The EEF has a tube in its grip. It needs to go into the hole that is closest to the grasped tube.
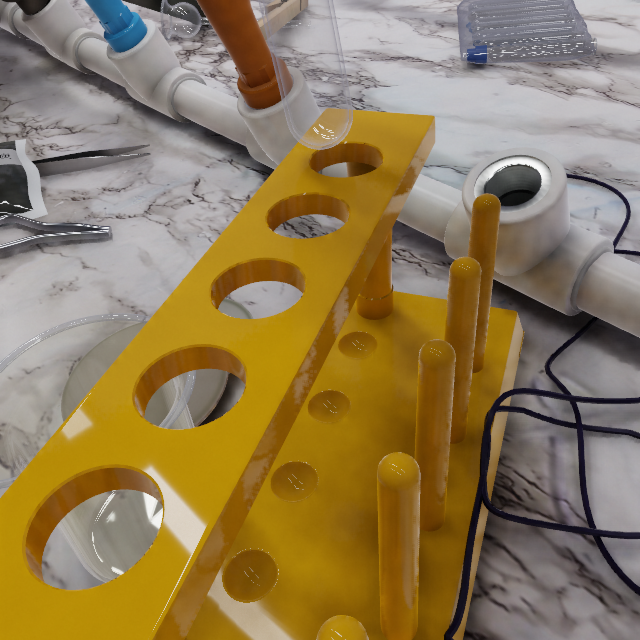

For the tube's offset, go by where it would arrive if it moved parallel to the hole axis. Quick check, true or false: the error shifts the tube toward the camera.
False
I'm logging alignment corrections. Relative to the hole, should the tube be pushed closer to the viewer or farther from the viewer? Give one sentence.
It should be pushed closer to the viewer.
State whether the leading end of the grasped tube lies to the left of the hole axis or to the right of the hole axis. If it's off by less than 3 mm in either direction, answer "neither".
Left
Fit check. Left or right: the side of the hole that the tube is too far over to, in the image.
Left
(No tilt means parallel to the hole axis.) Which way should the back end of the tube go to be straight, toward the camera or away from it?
Toward the camera, by 11°.
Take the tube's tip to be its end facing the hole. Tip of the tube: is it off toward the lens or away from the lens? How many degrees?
Toward the lens, 11°
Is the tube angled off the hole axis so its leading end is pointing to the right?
Yes
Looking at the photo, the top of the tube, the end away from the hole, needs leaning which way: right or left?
right
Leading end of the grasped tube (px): (326, 147)
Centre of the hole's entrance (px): (346, 158)
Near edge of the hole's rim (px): (348, 176)
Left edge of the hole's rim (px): (309, 161)
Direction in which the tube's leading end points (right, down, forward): [0.21, 0.85, 0.49]
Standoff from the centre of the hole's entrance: 3.4 mm
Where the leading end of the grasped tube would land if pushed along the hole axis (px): (327, 158)
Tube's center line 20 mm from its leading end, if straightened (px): (321, 81)
